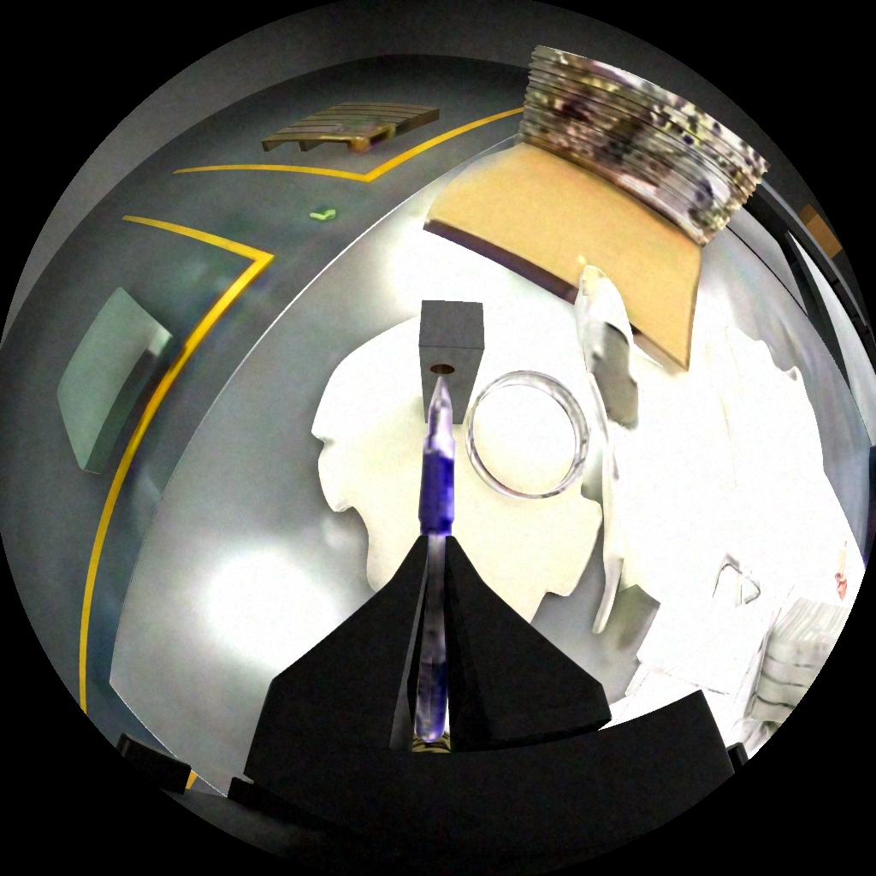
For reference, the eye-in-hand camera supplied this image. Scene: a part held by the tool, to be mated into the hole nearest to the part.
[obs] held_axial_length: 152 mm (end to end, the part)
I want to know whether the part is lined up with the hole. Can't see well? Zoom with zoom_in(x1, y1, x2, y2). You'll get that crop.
zoom_in(390, 310, 530, 450)
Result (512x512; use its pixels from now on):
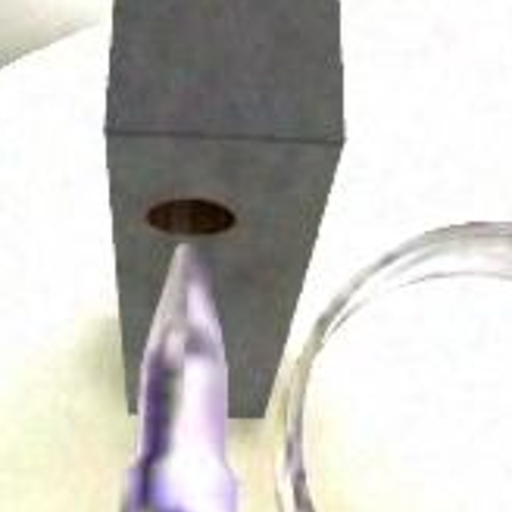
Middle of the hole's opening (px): [191, 218]
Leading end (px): [189, 248]
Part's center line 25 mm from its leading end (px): [181, 469]
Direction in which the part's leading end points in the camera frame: [0.03, -0.97, 0.25]
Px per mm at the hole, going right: 8.8
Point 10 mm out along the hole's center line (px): [188, 298]
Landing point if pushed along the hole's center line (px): [190, 206]
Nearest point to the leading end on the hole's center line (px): [189, 260]
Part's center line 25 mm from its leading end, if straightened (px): [181, 468]
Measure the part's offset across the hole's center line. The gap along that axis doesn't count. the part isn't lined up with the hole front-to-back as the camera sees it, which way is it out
forward, toward the camera
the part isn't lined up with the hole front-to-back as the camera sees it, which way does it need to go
back, away from the camera
